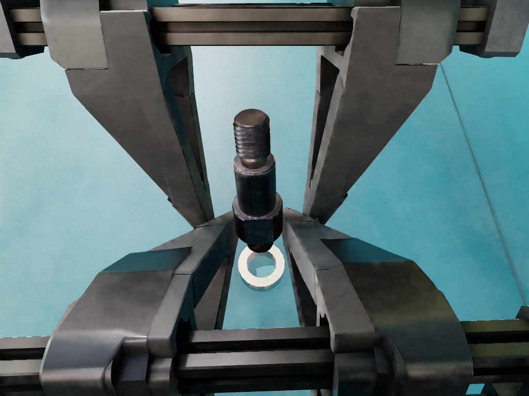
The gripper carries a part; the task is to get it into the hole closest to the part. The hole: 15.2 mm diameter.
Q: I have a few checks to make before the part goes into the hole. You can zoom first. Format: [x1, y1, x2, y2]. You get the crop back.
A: [160, 170, 320, 330]
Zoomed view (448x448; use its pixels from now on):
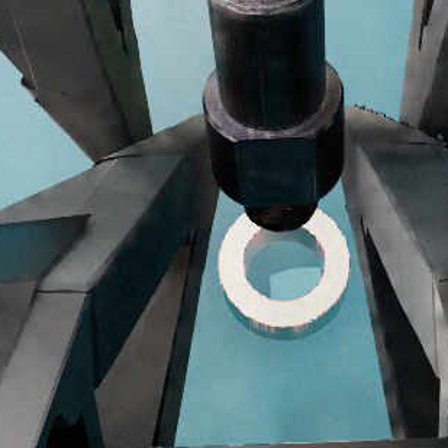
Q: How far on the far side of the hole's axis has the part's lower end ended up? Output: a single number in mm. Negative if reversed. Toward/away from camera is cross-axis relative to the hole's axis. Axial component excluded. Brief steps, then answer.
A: Leading end at (280, 206), hole at (284, 261)
Gap along the axis ≈ 34.3 mm
Pushed straight in, it lands at (283, 273)
Its miss has a component of 12.2 px toward the camera
Scale that way ≈ 5.11 px/mm
Offset = 12.2 / 5.11 = 2.4 mm
=> -2.4
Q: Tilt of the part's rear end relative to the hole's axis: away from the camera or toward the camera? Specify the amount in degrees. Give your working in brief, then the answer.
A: If it were straight, the part would be seen about 21° from end-on
It's seen about 37° from end-on
Its rear end leans 37 - 21 = 16° away from the camera, so its leading end points toward the camera
=> 16 degrees away
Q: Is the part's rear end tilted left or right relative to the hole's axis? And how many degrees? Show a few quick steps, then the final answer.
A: Leading end at (280, 206)
30 mm back along its center line: (270, 75)
If it were straight, that would be at (275, 124)
The difference has a component of 3.0 px left
At about 7.36 px/mm, that's 3.0 / 7.36 = 0.4 mm
Its rear end leans asin(0.4 / 30) = 1° that way, so its leading end points right
=> 1 degree left
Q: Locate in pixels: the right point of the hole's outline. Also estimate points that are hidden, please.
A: (325, 259)
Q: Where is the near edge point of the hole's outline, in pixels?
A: (286, 301)
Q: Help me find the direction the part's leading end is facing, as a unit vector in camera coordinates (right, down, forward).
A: [0.04, 0.70, 0.72]
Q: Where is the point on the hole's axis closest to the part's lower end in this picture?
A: (280, 192)
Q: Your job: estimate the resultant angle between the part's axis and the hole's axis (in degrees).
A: 16
